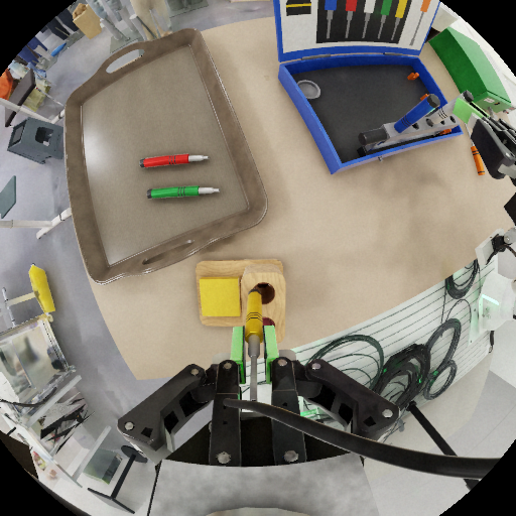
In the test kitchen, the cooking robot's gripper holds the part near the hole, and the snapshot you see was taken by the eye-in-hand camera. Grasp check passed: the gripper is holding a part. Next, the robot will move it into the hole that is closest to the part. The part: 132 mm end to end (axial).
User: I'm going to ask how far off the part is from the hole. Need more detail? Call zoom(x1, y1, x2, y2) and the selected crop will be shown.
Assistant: zoom(200, 230, 310, 340)
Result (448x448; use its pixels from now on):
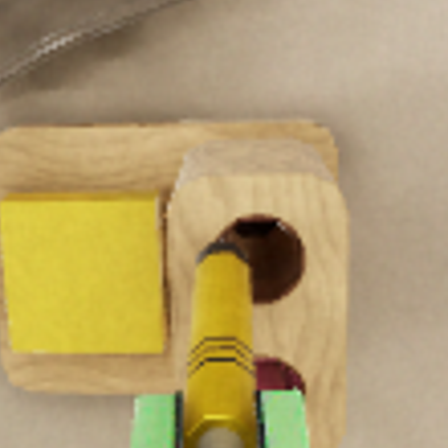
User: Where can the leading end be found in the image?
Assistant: (222, 263)
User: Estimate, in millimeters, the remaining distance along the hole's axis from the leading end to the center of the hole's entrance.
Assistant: Unclear at this size: roughly 0 to 6 mm. A closer look would help.
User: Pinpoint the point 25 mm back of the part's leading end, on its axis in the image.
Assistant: (221, 311)
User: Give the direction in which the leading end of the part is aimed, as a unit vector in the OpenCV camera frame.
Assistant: [-0.01, -0.27, 0.96]
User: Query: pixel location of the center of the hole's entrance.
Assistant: (258, 260)
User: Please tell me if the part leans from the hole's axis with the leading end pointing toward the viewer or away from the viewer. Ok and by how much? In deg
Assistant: 9° toward
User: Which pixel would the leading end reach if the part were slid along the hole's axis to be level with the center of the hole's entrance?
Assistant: (222, 260)
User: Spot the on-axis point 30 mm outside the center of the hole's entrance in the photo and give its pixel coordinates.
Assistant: (262, 298)
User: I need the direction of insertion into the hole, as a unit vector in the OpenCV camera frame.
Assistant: [-0.01, -0.12, 0.99]
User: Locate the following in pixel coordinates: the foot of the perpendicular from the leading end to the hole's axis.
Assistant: (258, 263)
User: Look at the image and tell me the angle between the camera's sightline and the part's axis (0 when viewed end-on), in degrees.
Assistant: 25
